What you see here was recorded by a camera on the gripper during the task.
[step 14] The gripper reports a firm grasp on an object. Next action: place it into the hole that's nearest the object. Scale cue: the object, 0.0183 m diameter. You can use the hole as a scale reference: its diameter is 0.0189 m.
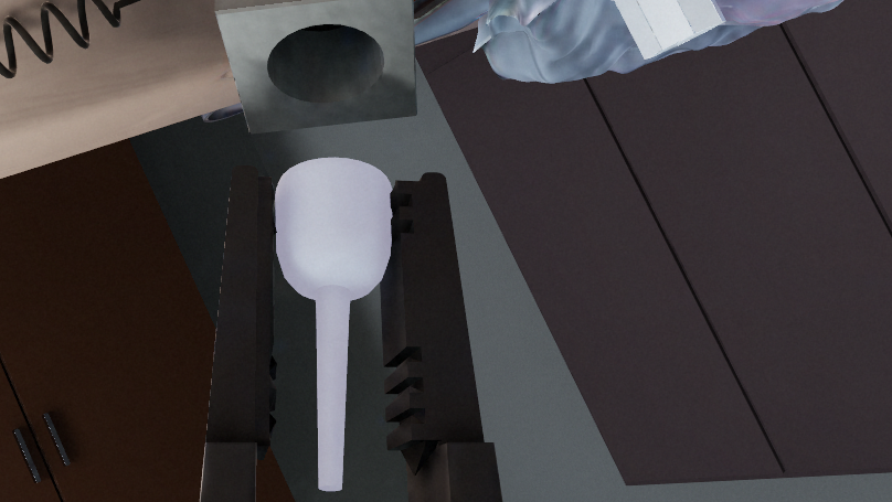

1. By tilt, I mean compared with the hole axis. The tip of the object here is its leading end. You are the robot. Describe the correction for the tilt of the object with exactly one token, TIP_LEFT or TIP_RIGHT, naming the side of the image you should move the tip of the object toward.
TIP_LEFT
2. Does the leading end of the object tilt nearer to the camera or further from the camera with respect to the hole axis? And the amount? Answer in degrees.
Nearer, 2 degrees
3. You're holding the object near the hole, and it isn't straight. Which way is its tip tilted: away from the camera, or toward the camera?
toward
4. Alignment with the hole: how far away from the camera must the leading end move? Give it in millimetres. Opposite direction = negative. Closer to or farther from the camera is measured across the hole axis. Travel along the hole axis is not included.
-8.2
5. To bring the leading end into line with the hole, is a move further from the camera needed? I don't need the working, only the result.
No
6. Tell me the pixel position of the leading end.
(334, 188)
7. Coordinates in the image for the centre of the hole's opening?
(325, 65)
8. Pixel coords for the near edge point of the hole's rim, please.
(322, 24)
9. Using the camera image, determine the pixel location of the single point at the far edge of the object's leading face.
(336, 217)
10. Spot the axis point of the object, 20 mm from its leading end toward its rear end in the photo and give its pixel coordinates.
(332, 307)
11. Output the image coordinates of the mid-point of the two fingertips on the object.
(332, 192)
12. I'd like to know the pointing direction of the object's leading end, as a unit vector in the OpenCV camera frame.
[0.02, -0.82, 0.57]
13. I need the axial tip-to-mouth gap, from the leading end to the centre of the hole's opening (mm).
18.4 mm
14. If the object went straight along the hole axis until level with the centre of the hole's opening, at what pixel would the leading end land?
(327, 98)
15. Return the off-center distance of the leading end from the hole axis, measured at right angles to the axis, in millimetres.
8.2 mm
